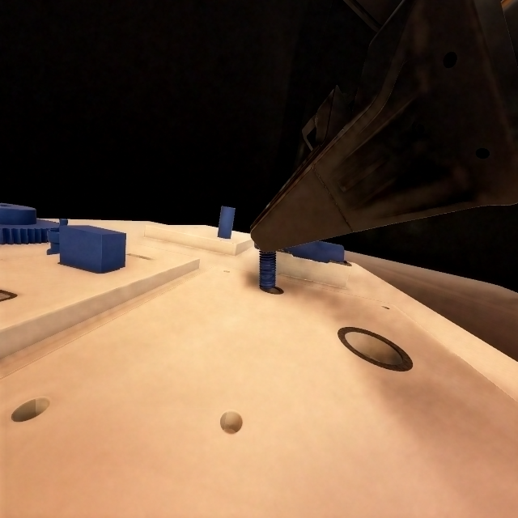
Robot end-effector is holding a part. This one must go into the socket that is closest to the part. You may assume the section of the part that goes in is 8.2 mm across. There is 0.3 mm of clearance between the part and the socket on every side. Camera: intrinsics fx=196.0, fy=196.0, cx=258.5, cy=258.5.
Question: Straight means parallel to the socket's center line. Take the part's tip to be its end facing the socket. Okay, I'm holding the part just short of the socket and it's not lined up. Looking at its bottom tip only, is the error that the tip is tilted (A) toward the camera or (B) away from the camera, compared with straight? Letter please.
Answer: B
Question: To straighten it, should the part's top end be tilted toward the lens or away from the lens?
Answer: Away from the lens, 7 degrees.
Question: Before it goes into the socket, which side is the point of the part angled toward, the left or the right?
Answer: It's angled toward the right.
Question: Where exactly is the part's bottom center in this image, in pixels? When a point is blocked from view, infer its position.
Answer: (267, 285)
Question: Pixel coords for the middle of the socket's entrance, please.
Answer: (271, 289)
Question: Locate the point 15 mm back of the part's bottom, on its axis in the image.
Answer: (267, 257)
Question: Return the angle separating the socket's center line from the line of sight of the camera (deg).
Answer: 71°
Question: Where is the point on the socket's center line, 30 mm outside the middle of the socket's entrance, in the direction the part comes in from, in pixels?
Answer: (283, 231)
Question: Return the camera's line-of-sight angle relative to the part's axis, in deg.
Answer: 65°
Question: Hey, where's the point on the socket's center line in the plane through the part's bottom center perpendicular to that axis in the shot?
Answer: (272, 285)
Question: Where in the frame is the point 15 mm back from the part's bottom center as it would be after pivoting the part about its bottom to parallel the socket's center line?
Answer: (273, 257)
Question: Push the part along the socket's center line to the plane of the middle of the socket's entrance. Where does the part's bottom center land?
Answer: (266, 289)
